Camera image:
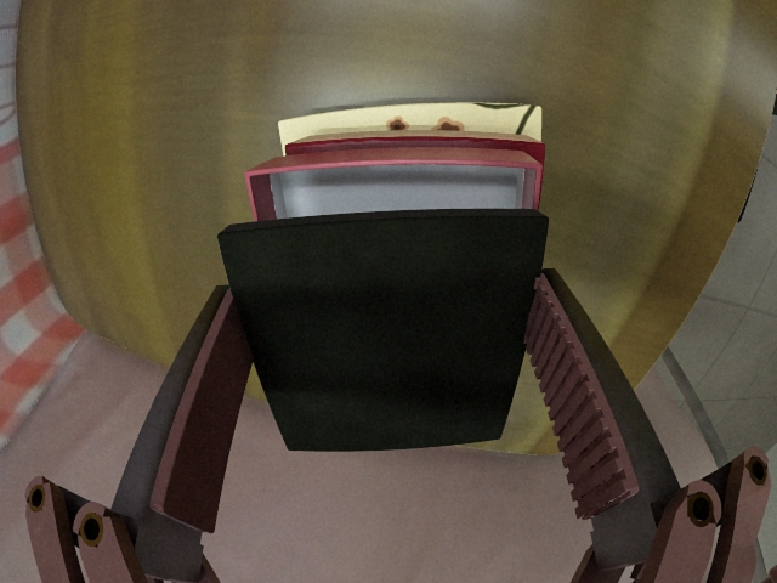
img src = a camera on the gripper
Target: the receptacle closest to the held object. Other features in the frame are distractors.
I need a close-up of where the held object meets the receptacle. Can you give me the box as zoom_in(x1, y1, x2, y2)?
zoom_in(200, 80, 660, 540)
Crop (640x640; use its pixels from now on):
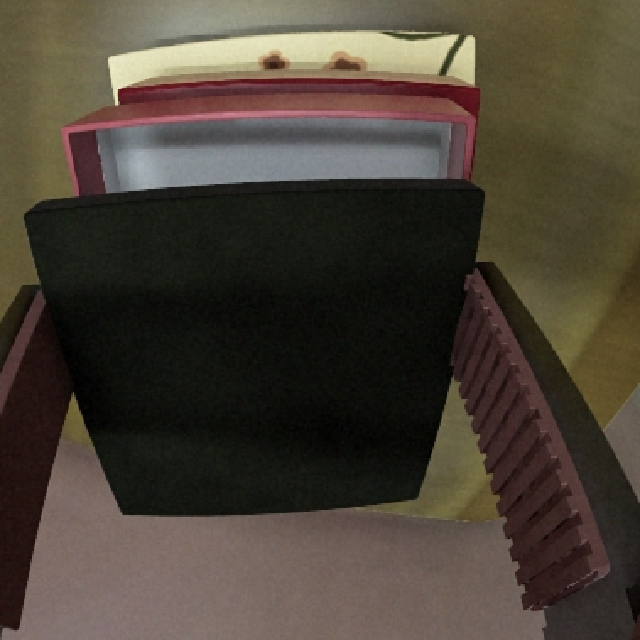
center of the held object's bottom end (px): (262, 373)
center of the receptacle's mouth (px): (266, 304)
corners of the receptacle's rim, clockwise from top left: (66, 131), (469, 122), (415, 432), (139, 416)
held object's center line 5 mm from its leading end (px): (263, 388)
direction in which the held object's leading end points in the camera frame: [-0.03, -0.48, 0.88]
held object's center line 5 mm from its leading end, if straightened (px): (259, 389)
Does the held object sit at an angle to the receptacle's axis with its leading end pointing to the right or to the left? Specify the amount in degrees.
left, 8.8°
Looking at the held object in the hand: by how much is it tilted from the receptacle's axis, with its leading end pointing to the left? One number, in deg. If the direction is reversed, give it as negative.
8.8
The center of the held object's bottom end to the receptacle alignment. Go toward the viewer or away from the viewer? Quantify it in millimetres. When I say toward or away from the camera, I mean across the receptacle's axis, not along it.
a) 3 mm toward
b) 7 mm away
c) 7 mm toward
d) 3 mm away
c
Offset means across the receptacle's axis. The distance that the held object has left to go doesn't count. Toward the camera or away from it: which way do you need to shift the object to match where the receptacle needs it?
Toward
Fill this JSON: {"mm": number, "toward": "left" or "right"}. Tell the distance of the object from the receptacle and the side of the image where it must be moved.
{"mm": 2, "toward": "left"}
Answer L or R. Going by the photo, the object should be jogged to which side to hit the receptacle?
L
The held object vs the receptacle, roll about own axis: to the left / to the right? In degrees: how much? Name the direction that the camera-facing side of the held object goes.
right, 0.5°
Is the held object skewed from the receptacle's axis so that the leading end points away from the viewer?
yes
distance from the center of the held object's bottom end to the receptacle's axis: 8 mm
